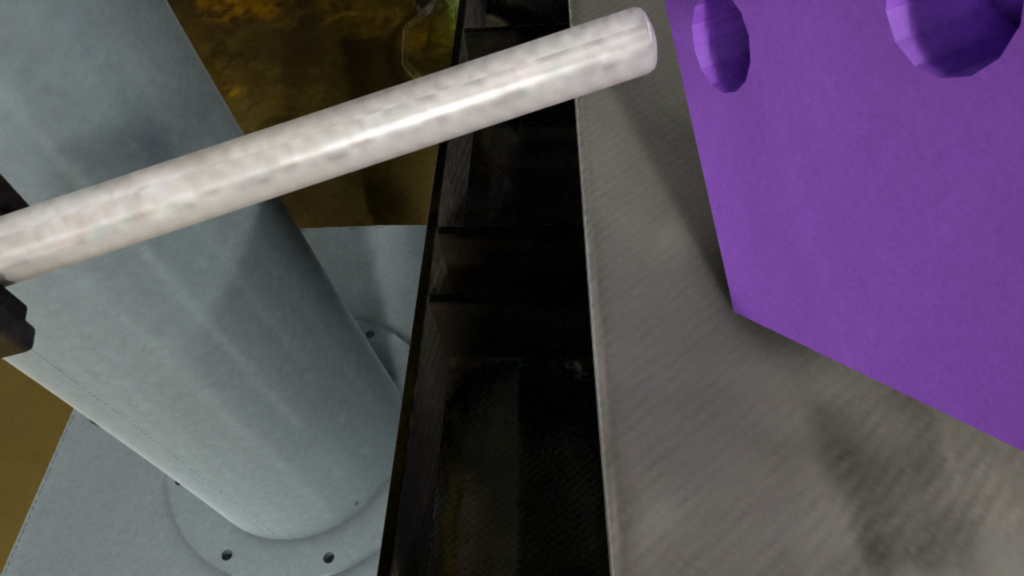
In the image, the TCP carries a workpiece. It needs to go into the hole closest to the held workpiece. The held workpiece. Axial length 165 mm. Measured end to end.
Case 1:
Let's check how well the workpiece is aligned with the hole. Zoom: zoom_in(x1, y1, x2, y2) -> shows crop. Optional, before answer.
zoom_in(290, 0, 830, 540)
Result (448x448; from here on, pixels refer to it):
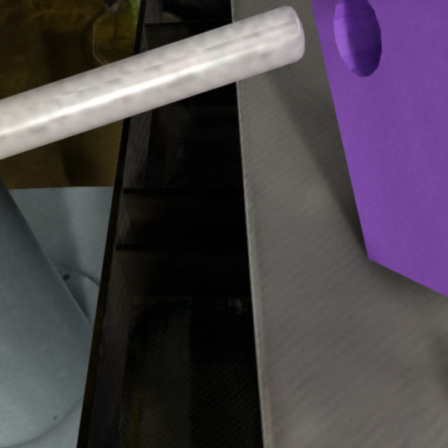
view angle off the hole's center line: 58.9°
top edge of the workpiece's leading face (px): [290, 3]
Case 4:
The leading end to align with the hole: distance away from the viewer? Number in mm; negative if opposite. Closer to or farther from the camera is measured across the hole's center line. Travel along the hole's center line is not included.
3.4
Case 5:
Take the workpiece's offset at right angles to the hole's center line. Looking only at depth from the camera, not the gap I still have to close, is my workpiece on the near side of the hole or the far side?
It's on the near side.
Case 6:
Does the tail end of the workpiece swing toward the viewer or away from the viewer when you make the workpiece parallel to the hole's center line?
toward
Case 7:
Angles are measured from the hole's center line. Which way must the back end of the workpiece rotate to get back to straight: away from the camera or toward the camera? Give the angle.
Toward the camera, 8.5°
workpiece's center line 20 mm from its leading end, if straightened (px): [187, 69]
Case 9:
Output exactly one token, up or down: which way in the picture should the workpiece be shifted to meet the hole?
down
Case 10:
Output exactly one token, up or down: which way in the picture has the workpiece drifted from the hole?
up
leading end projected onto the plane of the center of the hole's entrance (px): [361, 9]
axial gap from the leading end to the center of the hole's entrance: 12.3 mm
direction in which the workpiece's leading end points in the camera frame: [0.95, -0.31, 0.02]
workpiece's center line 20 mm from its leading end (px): [183, 67]
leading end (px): [297, 31]
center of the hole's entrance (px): [356, 35]
